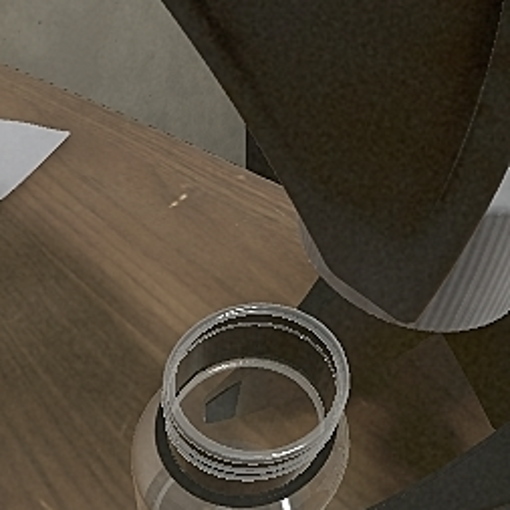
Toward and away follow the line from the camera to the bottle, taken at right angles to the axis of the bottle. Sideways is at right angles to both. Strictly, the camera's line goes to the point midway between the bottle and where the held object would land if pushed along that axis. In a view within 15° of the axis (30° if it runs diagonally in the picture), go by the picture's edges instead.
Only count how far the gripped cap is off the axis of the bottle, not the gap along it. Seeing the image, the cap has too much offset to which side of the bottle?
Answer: The right
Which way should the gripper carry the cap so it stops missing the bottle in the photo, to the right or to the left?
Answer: It should carry it to the left.
